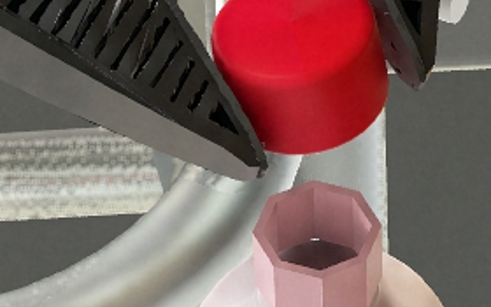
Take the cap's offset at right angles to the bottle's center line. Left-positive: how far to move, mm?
-0.9 mm

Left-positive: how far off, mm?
0.9 mm

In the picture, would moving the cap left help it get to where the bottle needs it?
No

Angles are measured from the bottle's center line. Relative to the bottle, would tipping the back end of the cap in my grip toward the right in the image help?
Yes

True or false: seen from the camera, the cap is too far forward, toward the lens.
False

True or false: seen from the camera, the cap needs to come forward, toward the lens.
True

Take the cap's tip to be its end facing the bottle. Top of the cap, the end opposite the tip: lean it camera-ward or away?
Camera-ward
